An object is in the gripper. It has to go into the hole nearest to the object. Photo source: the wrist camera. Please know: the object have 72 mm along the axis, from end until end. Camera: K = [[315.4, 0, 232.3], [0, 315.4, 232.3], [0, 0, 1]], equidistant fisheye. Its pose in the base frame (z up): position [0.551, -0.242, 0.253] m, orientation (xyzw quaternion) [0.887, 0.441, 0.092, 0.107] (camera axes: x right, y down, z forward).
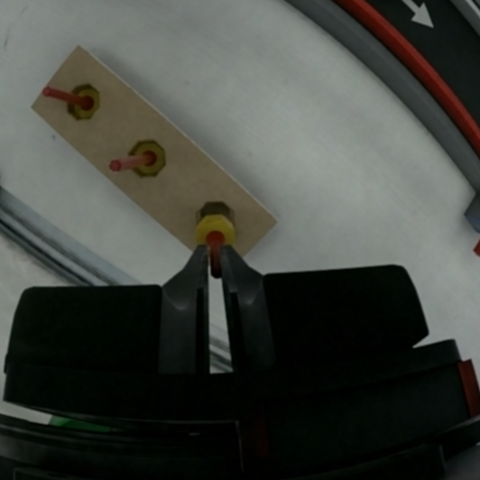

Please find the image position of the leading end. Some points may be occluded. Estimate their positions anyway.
(214, 223)
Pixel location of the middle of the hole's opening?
(215, 219)
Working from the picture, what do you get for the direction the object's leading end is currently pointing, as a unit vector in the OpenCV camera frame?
[-0.07, -0.33, 0.94]
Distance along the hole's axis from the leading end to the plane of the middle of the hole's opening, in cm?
Unclear when looking along the axis: roughly 0.00 to 2.10 cm. A side view would settle it.
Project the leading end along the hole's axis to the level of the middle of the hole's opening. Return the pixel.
(214, 218)
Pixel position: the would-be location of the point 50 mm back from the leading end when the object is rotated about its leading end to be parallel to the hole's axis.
(215, 247)
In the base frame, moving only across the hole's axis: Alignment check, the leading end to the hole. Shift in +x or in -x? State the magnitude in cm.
+x, 0.10 cm
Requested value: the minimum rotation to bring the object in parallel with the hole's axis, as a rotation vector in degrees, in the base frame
[-2, -3, 0]
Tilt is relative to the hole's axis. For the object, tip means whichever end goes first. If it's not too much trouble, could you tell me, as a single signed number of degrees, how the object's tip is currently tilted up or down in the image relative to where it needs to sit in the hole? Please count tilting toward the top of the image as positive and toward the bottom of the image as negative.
+4°
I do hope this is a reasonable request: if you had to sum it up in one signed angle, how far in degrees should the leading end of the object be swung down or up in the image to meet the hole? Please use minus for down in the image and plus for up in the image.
-4°
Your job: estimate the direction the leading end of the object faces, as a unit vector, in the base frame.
[-0.06, 0.04, -1.00]
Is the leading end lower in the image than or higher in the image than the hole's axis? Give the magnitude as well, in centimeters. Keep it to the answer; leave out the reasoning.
Higher, 0.07 cm
